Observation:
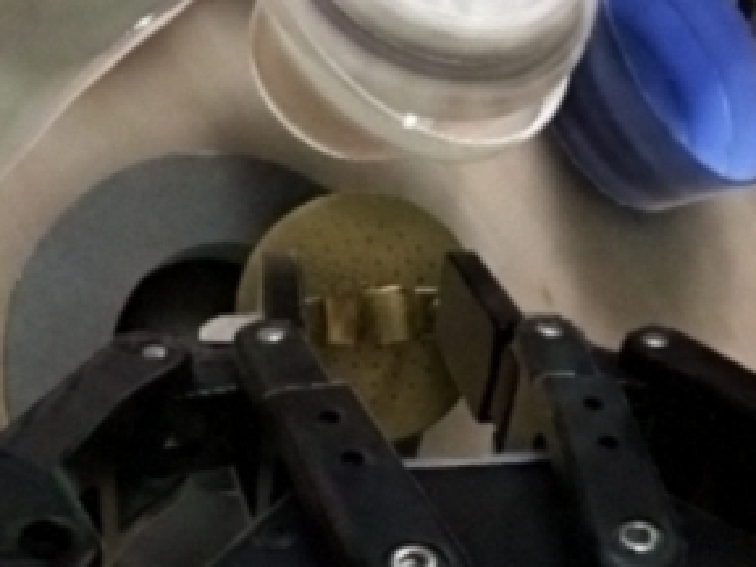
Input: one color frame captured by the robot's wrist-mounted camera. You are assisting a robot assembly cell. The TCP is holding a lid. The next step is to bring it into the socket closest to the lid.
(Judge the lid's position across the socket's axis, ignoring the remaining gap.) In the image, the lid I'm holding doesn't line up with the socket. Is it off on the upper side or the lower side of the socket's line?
upper

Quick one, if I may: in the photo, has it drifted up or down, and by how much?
Up, 1.1 mm

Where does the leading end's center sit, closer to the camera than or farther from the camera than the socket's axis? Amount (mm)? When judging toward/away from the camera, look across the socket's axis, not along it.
26.1 mm farther

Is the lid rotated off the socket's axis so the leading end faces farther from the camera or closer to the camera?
Farther

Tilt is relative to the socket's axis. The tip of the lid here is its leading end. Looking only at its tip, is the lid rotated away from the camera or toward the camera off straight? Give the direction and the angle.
Away from the camera, 21°

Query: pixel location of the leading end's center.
(362, 318)

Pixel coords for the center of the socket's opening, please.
(237, 366)

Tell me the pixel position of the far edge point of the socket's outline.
(344, 330)

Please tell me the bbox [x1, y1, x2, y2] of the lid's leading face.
[234, 193, 481, 445]

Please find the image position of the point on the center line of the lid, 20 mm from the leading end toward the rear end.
(380, 310)

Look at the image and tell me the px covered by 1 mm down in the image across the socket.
4.3

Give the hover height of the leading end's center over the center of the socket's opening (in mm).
16.1

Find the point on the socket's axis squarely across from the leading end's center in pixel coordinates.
(265, 357)

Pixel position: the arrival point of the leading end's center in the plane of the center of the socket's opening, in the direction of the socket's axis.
(329, 330)
